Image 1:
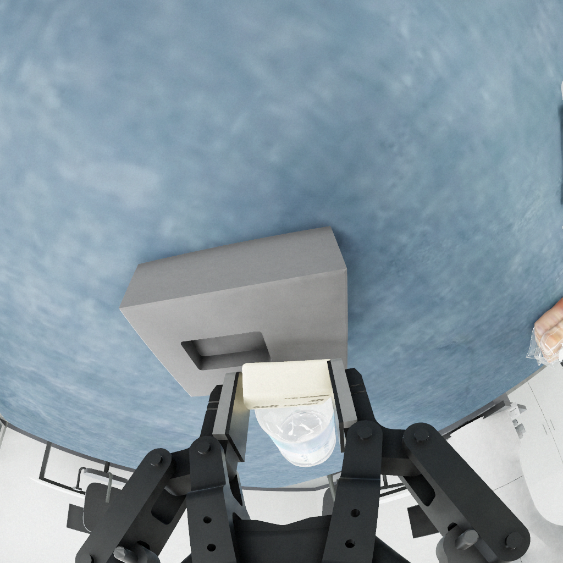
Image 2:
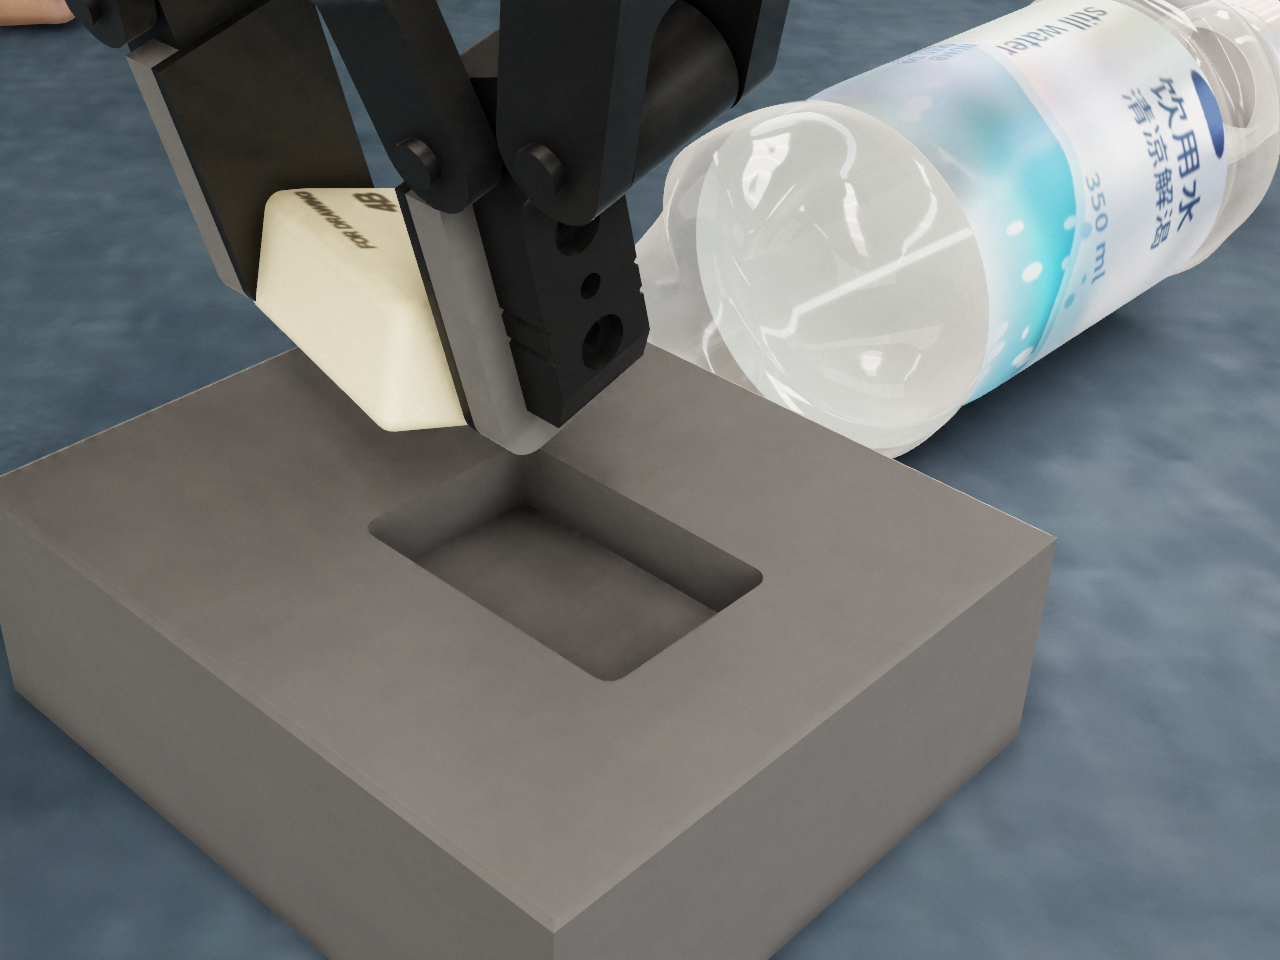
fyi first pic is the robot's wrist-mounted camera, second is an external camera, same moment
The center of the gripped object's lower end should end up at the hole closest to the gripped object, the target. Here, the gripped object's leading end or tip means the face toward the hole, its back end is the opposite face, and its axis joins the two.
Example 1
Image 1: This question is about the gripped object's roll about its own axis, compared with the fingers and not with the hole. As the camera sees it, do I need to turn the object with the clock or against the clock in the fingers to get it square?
against

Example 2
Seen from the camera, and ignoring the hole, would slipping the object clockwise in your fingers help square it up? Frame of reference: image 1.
No

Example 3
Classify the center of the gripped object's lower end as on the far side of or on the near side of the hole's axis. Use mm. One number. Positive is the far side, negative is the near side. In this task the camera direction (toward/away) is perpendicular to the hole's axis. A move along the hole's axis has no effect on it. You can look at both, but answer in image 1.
-5

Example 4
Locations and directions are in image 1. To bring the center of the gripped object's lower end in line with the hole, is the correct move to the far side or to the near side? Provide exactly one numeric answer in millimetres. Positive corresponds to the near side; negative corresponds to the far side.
-5

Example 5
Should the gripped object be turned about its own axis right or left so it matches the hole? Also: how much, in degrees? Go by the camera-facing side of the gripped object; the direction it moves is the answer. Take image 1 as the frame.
left, 15 deg

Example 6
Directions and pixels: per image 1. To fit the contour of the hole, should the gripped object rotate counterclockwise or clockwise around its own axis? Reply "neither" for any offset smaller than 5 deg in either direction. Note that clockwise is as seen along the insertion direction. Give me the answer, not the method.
counterclockwise

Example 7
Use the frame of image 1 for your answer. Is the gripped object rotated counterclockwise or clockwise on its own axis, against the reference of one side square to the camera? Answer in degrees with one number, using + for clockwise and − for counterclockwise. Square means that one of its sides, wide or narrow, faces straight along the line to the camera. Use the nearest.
9

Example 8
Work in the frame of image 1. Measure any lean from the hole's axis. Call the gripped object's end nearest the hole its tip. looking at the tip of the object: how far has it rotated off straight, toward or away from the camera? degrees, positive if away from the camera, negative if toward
-12°

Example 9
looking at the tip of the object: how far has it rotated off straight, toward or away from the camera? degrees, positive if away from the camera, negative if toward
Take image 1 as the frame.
-12°
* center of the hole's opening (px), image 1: [227, 352]
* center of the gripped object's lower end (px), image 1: [285, 369]
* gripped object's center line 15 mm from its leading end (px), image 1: [288, 400]
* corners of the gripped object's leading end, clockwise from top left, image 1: [242, 361], [333, 357], [320, 375], [242, 379]
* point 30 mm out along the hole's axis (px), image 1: [224, 406]
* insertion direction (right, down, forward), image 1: [-0.07, -0.66, 0.75]
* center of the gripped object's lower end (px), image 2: [405, 360]
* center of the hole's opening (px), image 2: [562, 551]
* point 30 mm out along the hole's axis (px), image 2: [563, 330]
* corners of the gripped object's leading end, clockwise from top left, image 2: [245, 303], [425, 296], [575, 421], [381, 439]
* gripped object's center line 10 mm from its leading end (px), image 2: [416, 285]
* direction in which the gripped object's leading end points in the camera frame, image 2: [-0.19, 0.89, 0.42]
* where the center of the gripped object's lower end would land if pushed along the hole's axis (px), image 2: [410, 453]
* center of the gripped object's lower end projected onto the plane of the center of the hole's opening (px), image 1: [283, 346]

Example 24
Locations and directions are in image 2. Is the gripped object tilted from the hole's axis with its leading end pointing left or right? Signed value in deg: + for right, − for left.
-10

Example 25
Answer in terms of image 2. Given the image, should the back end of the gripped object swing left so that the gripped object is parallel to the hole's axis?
yes

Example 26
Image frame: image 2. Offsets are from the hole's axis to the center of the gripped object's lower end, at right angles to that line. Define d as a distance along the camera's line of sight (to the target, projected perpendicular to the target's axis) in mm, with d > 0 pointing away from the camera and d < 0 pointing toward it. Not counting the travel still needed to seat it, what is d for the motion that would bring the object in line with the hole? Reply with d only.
-22

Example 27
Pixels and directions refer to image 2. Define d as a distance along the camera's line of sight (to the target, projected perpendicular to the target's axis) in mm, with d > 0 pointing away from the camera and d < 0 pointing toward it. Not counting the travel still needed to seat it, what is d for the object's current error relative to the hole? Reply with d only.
22
